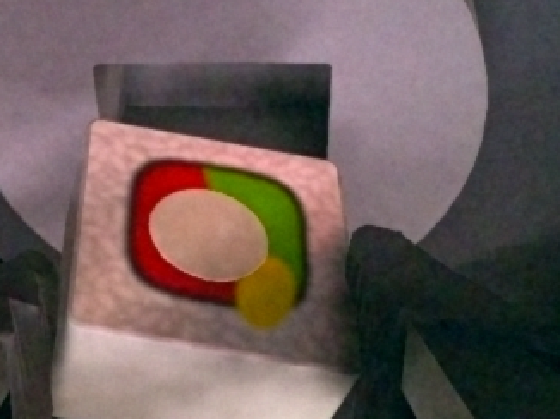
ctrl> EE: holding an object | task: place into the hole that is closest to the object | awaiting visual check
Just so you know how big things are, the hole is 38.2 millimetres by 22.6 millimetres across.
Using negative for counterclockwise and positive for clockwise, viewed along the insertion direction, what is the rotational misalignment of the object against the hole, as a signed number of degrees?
+17°
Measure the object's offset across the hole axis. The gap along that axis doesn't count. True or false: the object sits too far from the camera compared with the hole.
False
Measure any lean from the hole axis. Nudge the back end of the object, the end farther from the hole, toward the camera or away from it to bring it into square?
Toward the camera
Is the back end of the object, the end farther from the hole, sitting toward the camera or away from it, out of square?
Away from it
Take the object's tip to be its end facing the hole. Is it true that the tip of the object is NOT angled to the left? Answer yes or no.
no
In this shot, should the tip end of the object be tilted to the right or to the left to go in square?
It should be tilted to the right.
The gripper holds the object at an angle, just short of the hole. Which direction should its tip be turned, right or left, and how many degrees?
Right, 6 degrees
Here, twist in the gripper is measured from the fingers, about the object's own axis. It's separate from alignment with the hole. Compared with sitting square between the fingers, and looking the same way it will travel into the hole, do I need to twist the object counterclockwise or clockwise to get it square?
counterclockwise
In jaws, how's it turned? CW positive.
+14°
